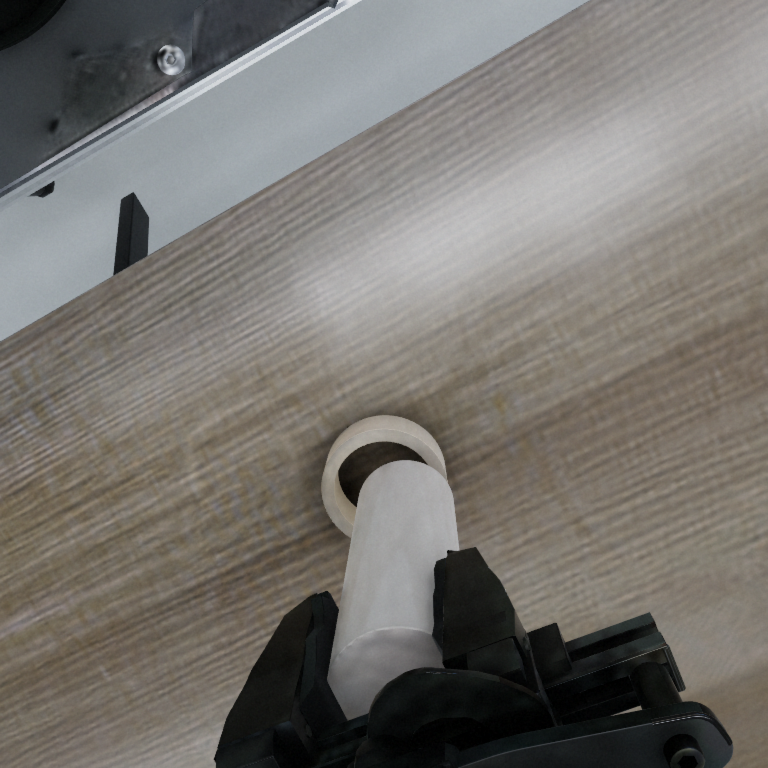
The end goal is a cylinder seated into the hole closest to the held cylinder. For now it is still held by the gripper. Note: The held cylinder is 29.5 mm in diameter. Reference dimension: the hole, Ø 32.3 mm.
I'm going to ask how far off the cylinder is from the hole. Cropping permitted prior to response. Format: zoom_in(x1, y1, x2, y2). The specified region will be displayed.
zoom_in(250, 370, 580, 700)
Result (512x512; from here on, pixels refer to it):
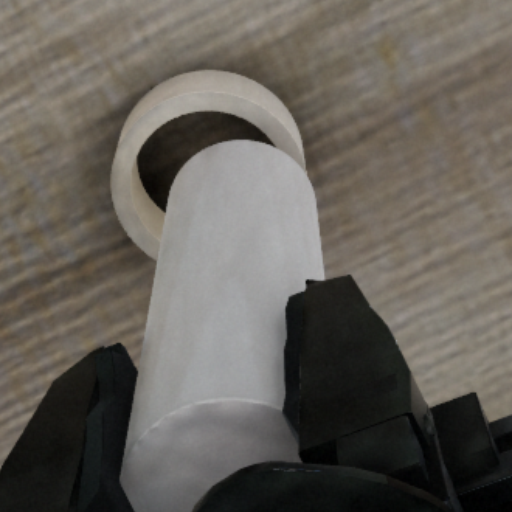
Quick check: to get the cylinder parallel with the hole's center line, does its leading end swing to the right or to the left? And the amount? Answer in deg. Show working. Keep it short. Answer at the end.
Leading end at [241, 208]
50 mm back along its center line: [238, 335]
If it were straight, that would be at [242, 330]
The difference has a component of 4.6 px to the left
At about 6.26 px/mm, that's 4.6 / 6.26 = 0.7 mm
Its back end leans asin(0.7 / 50) = 1° that way, so its leading end points to the right
Answer: Left, 1°
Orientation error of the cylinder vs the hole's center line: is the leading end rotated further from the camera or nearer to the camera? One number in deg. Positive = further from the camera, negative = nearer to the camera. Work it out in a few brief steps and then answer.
Leading end at [241, 208]
50 mm back along its center line: [238, 335]
If it were straight, that would be at [242, 330]
The difference has a component of 5.4 px further from the camera
At about 5.69 px/mm, that's 5.4 / 5.69 = 0.9 mm
Its back end leans asin(0.9 / 50) = 1° that way, so its leading end points nearer to the camera
Answer: -1
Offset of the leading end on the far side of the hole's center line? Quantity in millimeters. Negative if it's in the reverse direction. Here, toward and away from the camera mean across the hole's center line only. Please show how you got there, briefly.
Leading end at [241, 208], hole at [208, 185]
Gap along the axis ≈ 12.5 mm
Pushed straight in, it lands at [241, 185]
Its miss has a component of 1.3 px nearer to the camera
Scale that way ≈ 4.5 px/mm
Offset = 1.3 / 4.5 = 0.3 mm
Answer: -0.3
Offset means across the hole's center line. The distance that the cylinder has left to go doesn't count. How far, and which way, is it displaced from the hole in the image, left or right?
6.9 mm right
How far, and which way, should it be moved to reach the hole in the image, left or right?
6.9 mm left
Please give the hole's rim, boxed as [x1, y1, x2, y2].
[131, 111, 286, 257]
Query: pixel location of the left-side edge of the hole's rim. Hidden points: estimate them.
[130, 183]
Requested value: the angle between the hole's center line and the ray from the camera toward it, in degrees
22°
